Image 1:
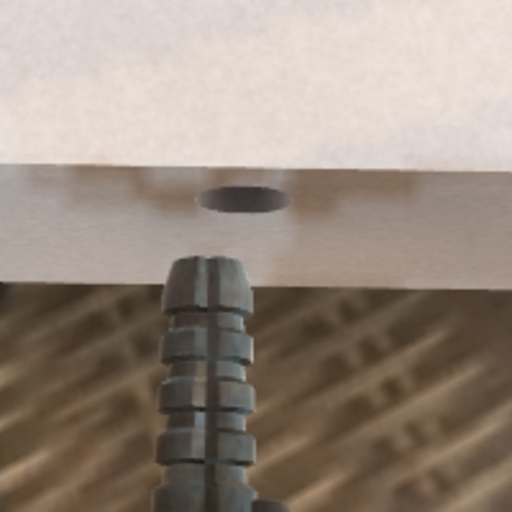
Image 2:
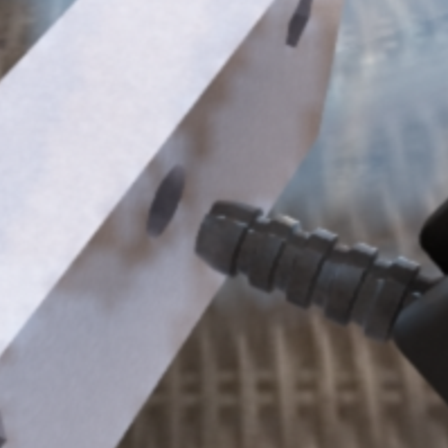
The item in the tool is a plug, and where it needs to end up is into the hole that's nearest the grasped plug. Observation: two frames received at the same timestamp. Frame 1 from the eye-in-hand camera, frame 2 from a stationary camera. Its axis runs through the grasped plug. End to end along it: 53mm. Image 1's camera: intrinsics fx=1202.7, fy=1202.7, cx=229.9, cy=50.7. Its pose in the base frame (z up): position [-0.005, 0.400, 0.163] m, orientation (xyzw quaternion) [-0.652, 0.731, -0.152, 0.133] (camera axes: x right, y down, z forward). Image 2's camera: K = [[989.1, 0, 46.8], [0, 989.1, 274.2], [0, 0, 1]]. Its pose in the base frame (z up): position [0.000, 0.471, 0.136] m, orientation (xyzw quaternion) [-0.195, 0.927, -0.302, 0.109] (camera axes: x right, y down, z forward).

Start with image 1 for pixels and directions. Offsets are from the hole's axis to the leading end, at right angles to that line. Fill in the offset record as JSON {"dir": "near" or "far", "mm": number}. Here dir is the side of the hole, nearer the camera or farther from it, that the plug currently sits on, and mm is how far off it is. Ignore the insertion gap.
{"dir": "near", "mm": 2.9}

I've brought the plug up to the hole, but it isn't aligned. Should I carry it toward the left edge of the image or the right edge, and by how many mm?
The right edge, 3.6 mm
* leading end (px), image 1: (208, 261)
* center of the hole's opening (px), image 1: (244, 200)
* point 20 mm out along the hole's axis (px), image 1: (242, 398)
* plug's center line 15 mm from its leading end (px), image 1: (205, 418)
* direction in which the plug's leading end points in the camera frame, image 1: [0.01, -0.91, 0.41]
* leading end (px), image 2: (206, 227)
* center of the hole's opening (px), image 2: (166, 201)
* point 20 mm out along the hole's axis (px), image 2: (317, 262)
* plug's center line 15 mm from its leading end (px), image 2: (326, 275)
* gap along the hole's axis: 7.2 mm
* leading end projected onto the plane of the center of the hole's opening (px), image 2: (152, 205)
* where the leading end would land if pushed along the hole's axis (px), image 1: (209, 191)

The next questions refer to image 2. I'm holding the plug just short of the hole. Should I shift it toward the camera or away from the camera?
I should shift it away from the camera.

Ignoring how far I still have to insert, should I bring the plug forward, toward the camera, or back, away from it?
I should bring it back.
